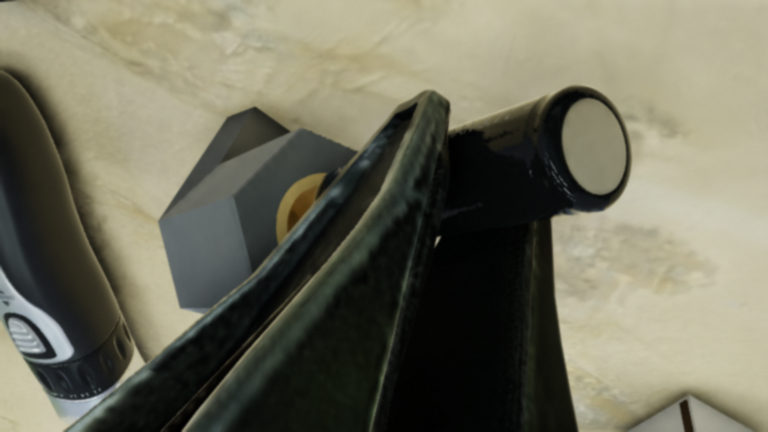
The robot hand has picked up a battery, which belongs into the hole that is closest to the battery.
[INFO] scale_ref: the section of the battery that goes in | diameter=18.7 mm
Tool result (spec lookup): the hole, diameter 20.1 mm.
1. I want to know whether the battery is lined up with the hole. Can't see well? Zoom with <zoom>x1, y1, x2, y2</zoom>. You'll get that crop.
<zoom>160, 12, 580, 432</zoom>
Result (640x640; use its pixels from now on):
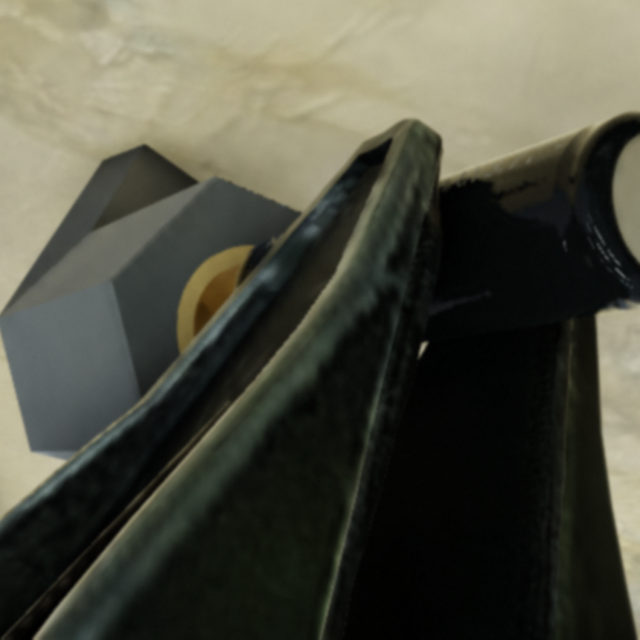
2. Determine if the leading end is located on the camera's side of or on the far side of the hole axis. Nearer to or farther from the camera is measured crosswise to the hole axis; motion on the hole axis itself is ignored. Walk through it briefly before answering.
Leading end at (284, 299), hole at (256, 332)
Gap along the axis ≈ 1.0 mm
Pushed straight in, it lands at (280, 300)
Its miss has a component of 30.2 px away from the camera
Scale that way ≈ 5.91 px/mm
Offset = 30.2 / 5.91 = 5.1 mm
So: far side
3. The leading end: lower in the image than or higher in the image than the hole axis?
higher
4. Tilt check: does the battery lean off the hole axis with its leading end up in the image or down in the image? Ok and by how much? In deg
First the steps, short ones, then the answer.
Leading end at (284, 299)
50 mm back along its center line: (533, 241)
If it were straight, that would be at (537, 242)
The difference has a component of 1.6 px up in the image
At about 9.5 px/mm, that's 1.6 / 9.5 = 0.2 mm
Its back end leans asin(0.2 / 50) = 0° that way
So: 0 degrees
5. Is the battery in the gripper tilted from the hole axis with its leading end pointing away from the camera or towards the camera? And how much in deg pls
away, 1 degree
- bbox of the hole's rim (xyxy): [193, 263, 314, 403]
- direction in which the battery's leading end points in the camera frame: [-0.57, 0.11, 0.82]
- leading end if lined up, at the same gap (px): (260, 331)
